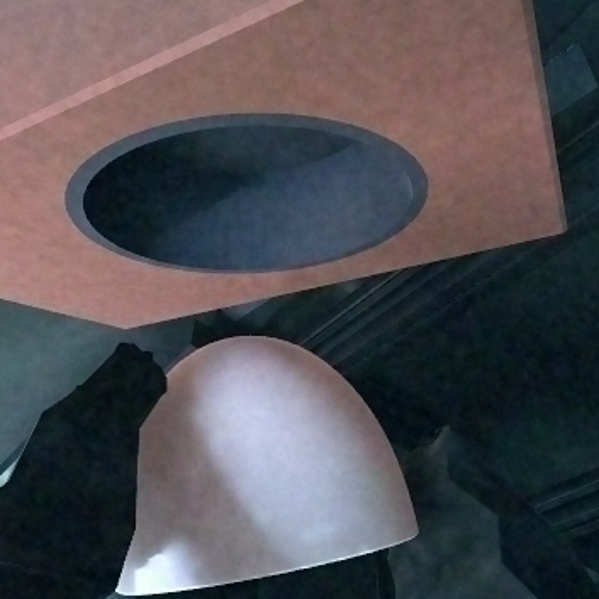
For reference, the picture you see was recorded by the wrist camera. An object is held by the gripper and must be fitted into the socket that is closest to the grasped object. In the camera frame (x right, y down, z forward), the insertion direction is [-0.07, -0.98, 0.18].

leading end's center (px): (235, 341)
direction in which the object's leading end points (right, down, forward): [-0.18, -0.95, 0.24]
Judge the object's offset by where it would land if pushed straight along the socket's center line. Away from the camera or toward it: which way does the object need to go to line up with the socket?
toward
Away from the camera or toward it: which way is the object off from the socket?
away
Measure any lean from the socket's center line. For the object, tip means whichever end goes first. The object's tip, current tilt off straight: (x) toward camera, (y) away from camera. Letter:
y
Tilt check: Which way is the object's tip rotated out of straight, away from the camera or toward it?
The tip is rotated 4° away from the camera.
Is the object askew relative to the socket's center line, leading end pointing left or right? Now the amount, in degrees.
left, 6°
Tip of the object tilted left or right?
Left
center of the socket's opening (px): (251, 216)
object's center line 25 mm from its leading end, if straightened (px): (244, 529)
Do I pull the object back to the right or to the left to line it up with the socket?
right
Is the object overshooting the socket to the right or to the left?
left
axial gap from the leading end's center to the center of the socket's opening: 13.3 mm
